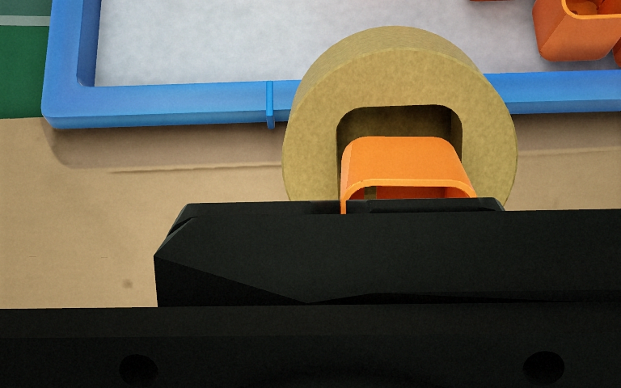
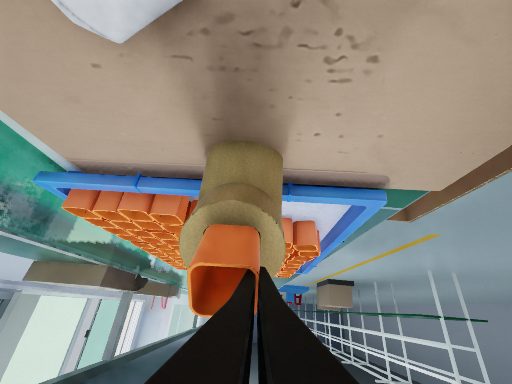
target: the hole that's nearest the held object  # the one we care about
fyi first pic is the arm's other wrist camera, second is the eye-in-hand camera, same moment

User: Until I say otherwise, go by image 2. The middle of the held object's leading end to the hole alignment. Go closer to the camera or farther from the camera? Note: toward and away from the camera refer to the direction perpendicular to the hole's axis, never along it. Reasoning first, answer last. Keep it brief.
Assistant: Image 2: leading end at (232, 247), hole at (232, 250)
Image 1: leading end at (397, 188), hole at (398, 165)
Let g be the gap along the axis, d the offset away from image 2's camera, and s the offset to the right in image 2
s ≈ -0.3 mm
In image 2 it looks -1.9 mm out along the axis: 0.58 g + 0.82 d = -1.9
In image 1 it looks 6.1 mm out along the axis: 0.36 g - 0.86 d - 0.36 s = 6.1
Solving: g = 4.1 mm, d = -5.2 mm
Answer: Farther
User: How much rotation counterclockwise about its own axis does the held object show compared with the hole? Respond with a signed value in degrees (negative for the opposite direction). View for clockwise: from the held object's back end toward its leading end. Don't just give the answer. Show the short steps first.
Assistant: Across its leading end, its midline runs from (206, 245) to (258, 248)
Matched to the hole, that would run from (206, 246) to (258, 247)
So it's rolled about 2° clockwise
Answer: -2
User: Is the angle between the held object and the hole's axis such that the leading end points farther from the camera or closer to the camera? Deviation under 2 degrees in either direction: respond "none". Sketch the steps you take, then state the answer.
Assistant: Leading end at (232, 247)
30 mm back along its center line: (224, 284)
If it were straight, that would be at (224, 283)
The difference has a component of 0.7 px farther from the camera
At about 1.69 px/mm, that's 0.7 / 1.69 = 0.4 mm
Its back end leans asin(0.4 / 30) = 1° that way, so its leading end points closer to the camera
Answer: none
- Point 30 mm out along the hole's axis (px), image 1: (408, 209)
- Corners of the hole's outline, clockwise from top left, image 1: (334, 107), (463, 103), (459, 220), (338, 223)
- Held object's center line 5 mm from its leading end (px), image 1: (398, 194)
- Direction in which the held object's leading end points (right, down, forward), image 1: [0.05, -0.38, 0.93]
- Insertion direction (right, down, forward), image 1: [0.04, -0.39, 0.92]
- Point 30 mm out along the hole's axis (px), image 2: (224, 285)
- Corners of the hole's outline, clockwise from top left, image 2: (202, 224), (261, 226), (259, 274), (205, 272)
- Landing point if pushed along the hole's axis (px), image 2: (233, 243)
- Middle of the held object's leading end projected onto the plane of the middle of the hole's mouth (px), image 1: (396, 182)
